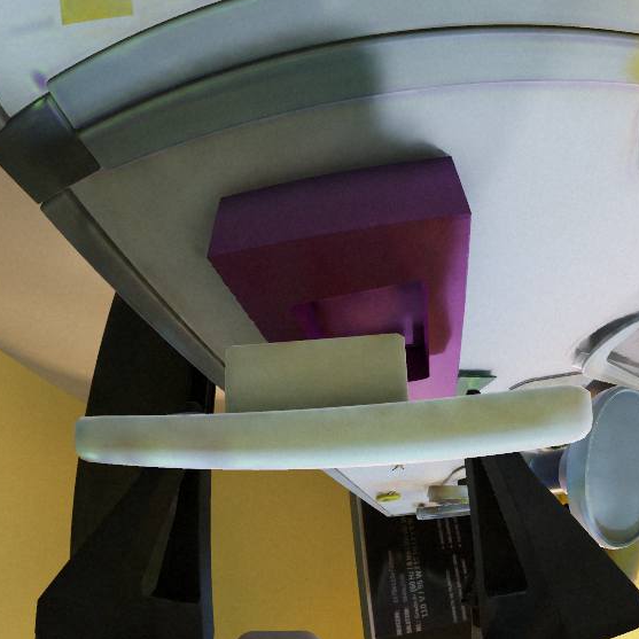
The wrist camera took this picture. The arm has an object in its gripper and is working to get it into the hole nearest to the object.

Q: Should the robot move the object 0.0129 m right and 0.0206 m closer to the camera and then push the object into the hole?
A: Not yet. That move goes the wrong way. Tilt the object's tail end 12.4° closer to the camera, pivoting on its leading end. Twist it 6.8° counterclockwise, as seen from its tail end. Shift the object 0.0129 m right and 0.0206 m farther from the camera. Then slide it straight in.

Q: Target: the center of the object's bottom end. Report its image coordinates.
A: (327, 369)

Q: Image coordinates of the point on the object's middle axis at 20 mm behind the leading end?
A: (331, 449)

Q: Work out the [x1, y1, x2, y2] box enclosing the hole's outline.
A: [295, 280, 429, 393]

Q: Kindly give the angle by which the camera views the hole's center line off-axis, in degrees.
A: 62.3°

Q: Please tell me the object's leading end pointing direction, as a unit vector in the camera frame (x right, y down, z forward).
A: [-0.06, -0.95, 0.31]

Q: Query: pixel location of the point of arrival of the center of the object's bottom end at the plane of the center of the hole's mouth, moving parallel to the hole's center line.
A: (326, 316)

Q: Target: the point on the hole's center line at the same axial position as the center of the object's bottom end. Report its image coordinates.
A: (377, 396)

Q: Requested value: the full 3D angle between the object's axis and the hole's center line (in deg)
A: 12.4°
